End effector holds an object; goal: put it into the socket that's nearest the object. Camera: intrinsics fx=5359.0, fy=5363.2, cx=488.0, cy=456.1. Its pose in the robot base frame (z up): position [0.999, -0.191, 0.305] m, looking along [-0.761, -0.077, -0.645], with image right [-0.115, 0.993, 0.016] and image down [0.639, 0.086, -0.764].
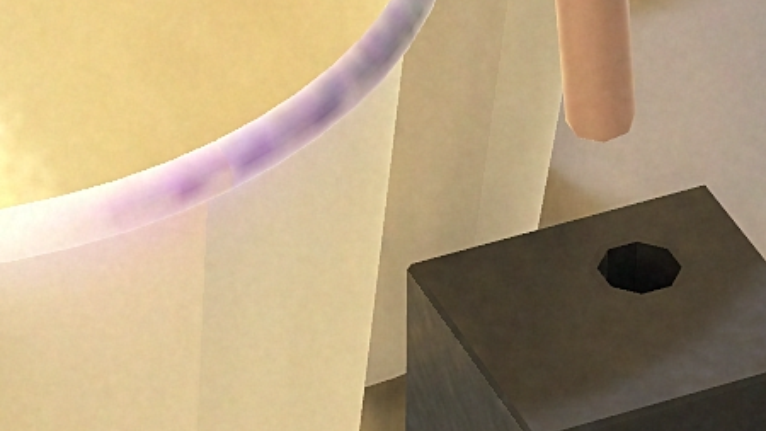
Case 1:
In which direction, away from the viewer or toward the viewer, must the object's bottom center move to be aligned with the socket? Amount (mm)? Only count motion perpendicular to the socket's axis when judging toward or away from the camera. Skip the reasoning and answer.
7 mm away
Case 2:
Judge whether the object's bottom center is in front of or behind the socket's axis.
In front
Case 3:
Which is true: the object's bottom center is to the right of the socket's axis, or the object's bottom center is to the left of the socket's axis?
Left
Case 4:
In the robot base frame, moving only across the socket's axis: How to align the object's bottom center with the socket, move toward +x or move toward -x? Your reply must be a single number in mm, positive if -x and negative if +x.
8
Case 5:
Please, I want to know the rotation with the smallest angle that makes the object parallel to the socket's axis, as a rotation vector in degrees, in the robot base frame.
[-4, -8, 0]
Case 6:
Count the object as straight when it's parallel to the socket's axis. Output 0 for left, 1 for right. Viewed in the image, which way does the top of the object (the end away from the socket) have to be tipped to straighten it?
1
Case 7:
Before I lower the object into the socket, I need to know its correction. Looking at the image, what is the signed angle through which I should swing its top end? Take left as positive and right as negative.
-4.7°
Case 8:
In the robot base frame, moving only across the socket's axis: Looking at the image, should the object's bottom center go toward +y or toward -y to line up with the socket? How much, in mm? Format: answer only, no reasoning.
3 mm +y
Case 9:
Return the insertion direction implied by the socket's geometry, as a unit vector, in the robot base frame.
[0.00, 0.00, -1.00]
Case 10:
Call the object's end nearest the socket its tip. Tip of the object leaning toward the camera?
No
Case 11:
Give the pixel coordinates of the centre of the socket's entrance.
[639, 267]
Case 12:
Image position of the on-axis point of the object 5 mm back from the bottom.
[597, 75]
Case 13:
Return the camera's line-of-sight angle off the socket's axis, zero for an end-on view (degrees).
51.9
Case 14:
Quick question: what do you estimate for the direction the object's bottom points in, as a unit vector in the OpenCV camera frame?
[0.07, 0.67, 0.74]
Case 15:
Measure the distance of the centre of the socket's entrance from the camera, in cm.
45.1 cm
